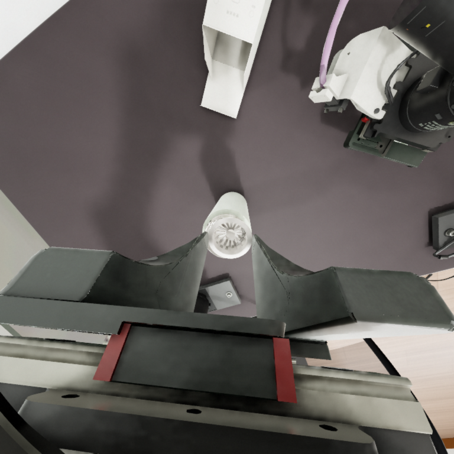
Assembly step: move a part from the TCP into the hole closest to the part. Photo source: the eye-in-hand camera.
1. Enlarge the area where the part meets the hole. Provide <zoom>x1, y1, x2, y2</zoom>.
<zoom>190, 180, 300, 290</zoom>
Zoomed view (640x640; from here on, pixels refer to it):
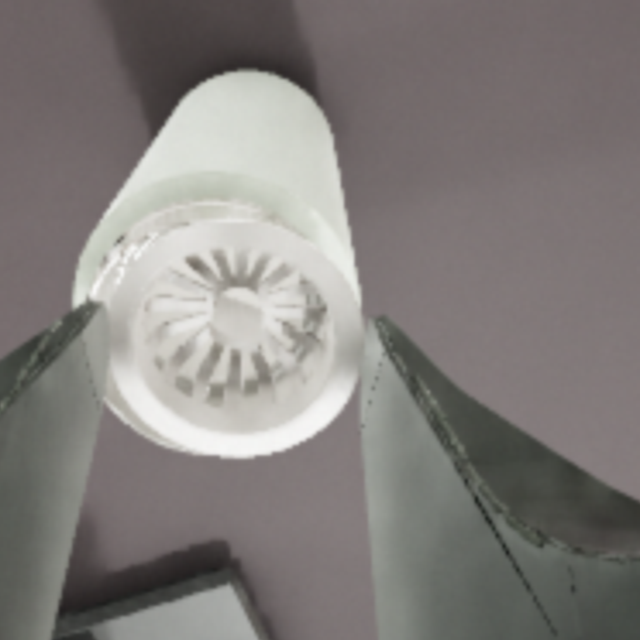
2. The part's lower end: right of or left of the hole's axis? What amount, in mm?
right, 4.4 mm
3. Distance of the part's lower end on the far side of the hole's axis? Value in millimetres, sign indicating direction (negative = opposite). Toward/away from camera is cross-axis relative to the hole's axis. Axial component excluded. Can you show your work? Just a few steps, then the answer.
Leading end at (239, 305), hole at (208, 343)
Gap along the axis ≈ 9.3 mm
Pushed straight in, it lands at (242, 286)
Its miss has a component of 61.6 px closer to the camera
Scale that way ≈ 4.79 px/mm
Offset = 61.6 / 4.79 = 12.9 mm
Answer: -12.9
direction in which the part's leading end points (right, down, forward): [0.08, -0.35, 0.93]
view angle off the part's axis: 22°
